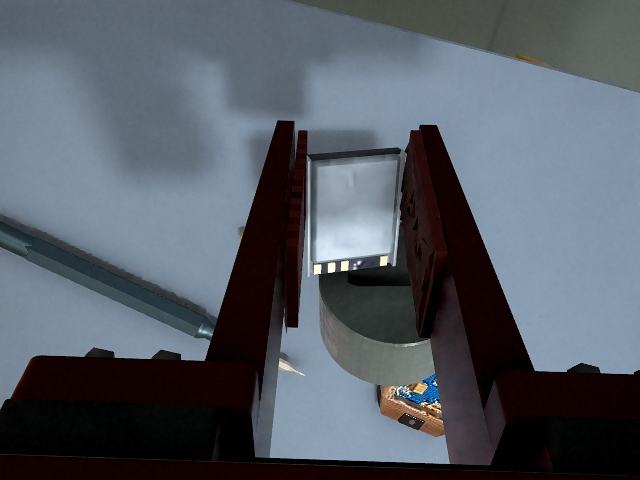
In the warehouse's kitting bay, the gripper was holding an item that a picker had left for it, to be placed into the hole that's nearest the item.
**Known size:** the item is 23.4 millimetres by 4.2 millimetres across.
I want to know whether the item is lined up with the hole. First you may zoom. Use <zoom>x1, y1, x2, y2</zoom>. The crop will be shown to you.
<zoom>190, 60, 510, 380</zoom>
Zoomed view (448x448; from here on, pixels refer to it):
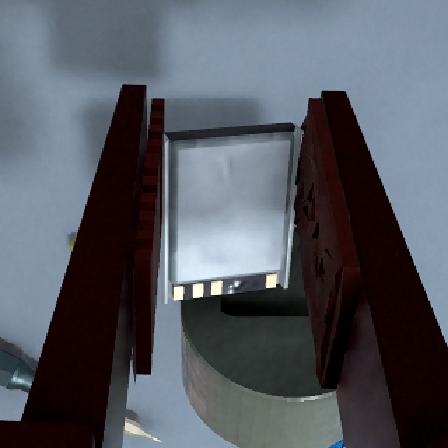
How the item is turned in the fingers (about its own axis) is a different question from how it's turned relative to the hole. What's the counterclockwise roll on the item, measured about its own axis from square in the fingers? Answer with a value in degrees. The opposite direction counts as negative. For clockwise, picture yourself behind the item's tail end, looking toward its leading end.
16.3
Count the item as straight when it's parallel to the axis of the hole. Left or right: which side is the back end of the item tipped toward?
Left
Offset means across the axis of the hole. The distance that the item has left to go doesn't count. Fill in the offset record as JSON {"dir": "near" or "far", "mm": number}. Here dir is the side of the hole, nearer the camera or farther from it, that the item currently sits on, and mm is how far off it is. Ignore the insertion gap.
{"dir": "near", "mm": 3.2}
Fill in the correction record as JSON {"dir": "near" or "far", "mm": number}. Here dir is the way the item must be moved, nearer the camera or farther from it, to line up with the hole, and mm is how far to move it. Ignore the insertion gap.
{"dir": "far", "mm": 3.2}
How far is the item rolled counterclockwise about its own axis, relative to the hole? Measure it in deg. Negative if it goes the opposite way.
15.4
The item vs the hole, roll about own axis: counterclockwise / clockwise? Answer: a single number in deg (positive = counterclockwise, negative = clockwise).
15.4
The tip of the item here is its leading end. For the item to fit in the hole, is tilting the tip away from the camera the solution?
Yes
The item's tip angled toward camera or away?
toward
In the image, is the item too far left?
Yes
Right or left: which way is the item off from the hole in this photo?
It's off to the left.
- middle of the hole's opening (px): (286, 305)
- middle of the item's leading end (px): (224, 293)
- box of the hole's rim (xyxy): [220, 293, 353, 316]
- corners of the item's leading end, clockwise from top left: (159, 297), (282, 281), (288, 290), (163, 306)
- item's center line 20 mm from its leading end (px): (229, 192)
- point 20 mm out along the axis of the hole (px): (297, 235)
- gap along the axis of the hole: 5.9 mm
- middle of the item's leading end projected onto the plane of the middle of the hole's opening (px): (223, 312)
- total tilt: 22.0 degrees
